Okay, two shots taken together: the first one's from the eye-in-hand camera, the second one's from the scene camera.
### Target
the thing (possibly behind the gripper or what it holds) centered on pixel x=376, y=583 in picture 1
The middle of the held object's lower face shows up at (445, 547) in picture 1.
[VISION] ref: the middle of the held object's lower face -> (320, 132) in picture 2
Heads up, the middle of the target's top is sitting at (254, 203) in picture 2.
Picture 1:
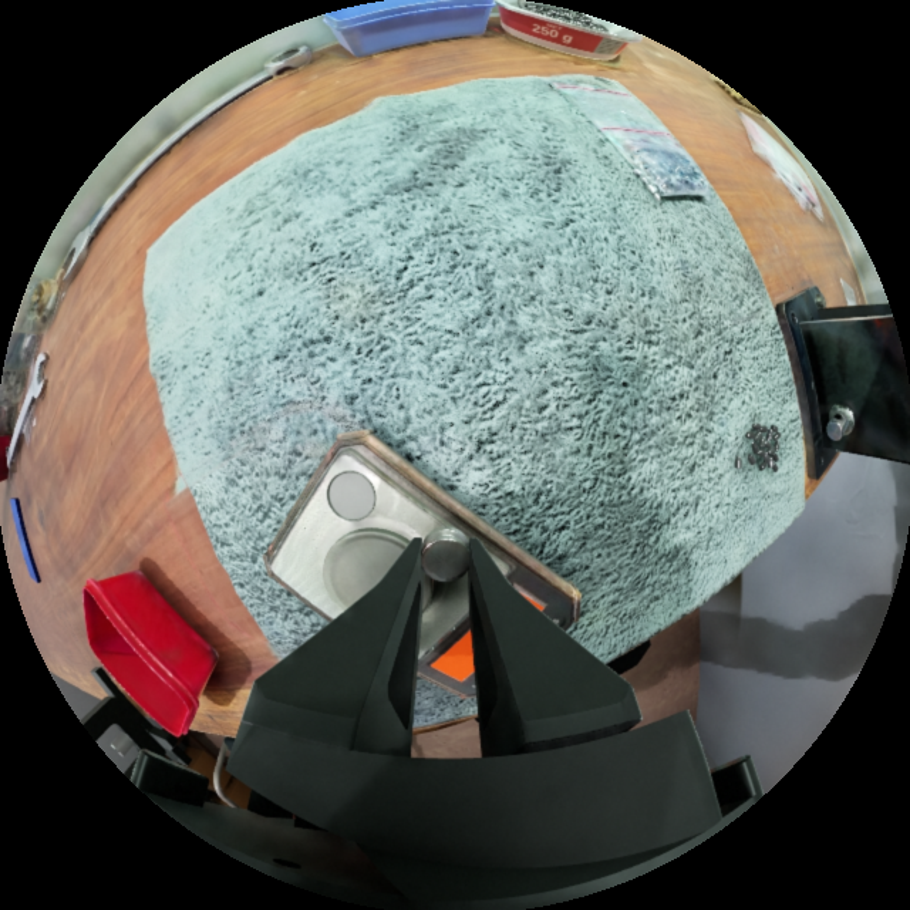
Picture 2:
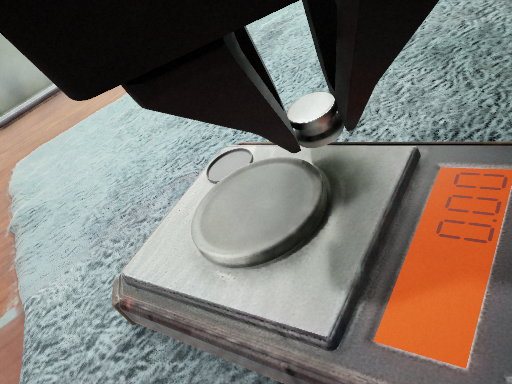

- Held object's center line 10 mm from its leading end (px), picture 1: (445, 560)
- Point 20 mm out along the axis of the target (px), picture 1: (363, 611)
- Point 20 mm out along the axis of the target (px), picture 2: (227, 155)
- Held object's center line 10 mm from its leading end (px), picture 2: (310, 108)
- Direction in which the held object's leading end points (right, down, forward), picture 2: [0.39, 0.69, 0.62]
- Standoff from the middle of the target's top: 3.6 mm
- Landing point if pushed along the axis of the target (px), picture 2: (323, 140)
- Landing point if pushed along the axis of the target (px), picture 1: (446, 543)
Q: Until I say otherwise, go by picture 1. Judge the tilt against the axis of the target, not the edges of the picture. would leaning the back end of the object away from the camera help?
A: no
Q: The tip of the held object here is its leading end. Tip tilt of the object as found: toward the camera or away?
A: As found, the tip is tilted 3° toward the camera.
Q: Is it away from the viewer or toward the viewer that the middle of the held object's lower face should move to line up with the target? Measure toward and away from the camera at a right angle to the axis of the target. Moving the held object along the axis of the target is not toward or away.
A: Away
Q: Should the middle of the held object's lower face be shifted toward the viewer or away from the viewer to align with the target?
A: Away
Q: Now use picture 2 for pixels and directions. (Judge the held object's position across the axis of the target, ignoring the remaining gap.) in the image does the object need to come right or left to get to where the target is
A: left
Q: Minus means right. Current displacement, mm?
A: -29.4 mm
